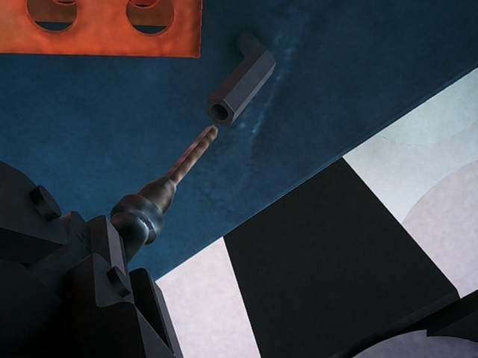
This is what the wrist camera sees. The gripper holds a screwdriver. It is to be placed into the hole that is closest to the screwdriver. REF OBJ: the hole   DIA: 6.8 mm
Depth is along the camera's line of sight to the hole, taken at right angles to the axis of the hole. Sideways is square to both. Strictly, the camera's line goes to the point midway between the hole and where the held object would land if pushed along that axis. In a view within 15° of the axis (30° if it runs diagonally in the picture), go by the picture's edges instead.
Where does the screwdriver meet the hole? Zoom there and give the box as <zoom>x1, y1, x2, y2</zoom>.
<zoom>160, 70, 260, 170</zoom>
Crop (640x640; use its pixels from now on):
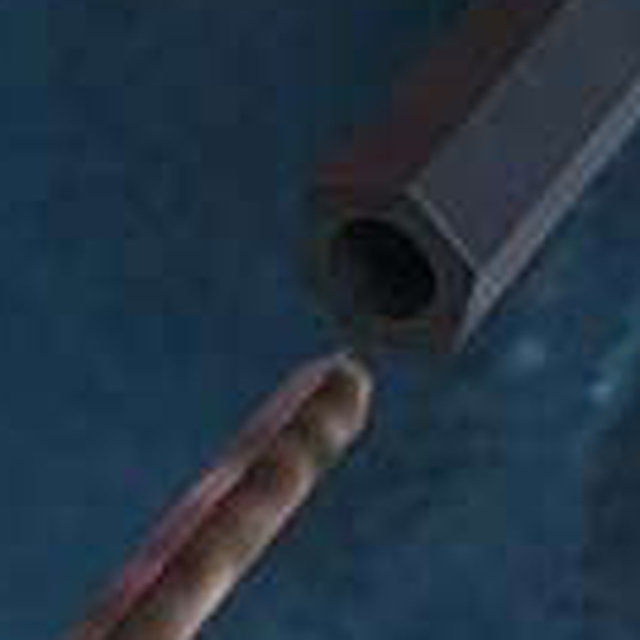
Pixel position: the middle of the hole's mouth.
[381, 269]
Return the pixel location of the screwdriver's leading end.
[356, 363]
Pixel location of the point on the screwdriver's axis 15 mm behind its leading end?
[230, 513]
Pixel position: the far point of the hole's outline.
[354, 302]
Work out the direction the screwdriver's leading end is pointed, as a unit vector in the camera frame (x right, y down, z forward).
[0.39, -0.57, 0.73]
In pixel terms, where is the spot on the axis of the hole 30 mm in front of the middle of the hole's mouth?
[107, 594]
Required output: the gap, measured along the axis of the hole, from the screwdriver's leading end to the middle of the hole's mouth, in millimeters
10.7
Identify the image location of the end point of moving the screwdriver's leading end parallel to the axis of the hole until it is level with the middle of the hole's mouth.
[447, 254]
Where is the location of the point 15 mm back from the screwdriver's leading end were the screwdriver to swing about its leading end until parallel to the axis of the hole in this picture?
[218, 531]
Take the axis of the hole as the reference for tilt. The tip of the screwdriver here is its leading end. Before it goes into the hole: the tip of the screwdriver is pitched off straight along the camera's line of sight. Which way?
Away from the lens
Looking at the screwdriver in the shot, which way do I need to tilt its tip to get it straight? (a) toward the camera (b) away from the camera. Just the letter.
a
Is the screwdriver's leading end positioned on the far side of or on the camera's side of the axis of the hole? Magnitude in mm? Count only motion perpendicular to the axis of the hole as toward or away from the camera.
4.2 mm to the camera's side
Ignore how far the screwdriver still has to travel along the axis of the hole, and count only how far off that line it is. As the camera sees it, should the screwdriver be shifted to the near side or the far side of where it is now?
the far side
